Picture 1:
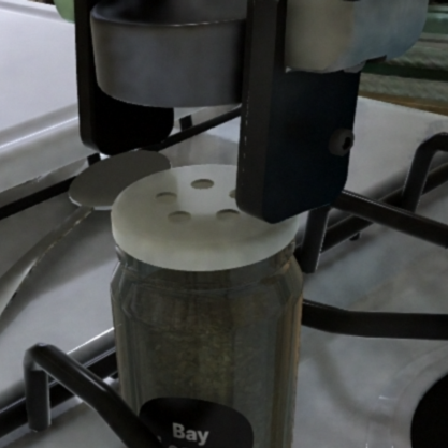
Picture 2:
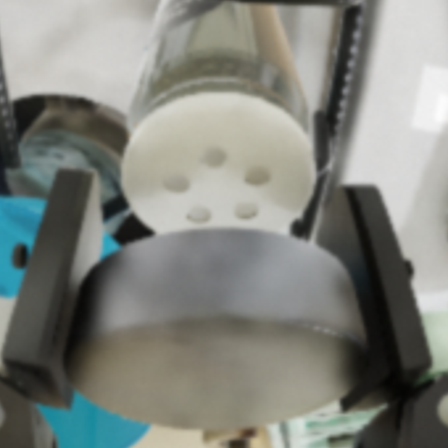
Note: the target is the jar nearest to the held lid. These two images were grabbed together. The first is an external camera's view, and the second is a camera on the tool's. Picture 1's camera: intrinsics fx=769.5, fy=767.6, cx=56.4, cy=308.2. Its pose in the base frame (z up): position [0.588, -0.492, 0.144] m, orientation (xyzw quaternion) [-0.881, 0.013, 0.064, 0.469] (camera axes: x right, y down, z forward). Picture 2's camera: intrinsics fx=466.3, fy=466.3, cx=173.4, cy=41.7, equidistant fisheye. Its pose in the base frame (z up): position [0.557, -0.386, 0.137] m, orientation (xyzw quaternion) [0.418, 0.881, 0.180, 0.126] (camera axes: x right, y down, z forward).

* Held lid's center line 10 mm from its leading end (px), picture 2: [216, 367]
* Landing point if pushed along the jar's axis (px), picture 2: [216, 198]
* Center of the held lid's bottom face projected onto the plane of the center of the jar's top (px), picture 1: [211, 197]
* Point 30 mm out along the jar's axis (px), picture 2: [218, 319]

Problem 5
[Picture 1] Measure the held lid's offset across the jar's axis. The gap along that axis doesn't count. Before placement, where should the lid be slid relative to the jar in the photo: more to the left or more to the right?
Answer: It should be slid more to the left.

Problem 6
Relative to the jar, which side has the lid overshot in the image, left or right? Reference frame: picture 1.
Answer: Right

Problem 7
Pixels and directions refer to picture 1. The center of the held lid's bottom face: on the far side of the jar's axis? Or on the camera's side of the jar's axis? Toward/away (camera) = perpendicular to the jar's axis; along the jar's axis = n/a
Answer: Far side

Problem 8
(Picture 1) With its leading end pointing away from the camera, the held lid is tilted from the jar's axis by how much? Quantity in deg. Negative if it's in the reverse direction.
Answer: -1

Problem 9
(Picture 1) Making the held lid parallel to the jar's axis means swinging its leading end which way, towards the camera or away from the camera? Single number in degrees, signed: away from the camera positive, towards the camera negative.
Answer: 1
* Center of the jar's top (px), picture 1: [202, 200]
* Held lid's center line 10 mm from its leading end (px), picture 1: [208, 16]
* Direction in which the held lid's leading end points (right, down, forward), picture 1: [0.14, 0.83, 0.54]
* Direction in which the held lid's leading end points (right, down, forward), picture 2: [0.05, -0.42, 0.90]
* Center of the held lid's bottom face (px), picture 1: [209, 70]
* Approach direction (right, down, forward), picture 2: [0.07, -0.42, 0.90]
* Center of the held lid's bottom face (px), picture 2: [215, 312]
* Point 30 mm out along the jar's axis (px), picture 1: [199, 58]
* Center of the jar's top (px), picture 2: [218, 190]

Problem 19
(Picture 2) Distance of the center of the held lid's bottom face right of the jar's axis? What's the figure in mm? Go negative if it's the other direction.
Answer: 0
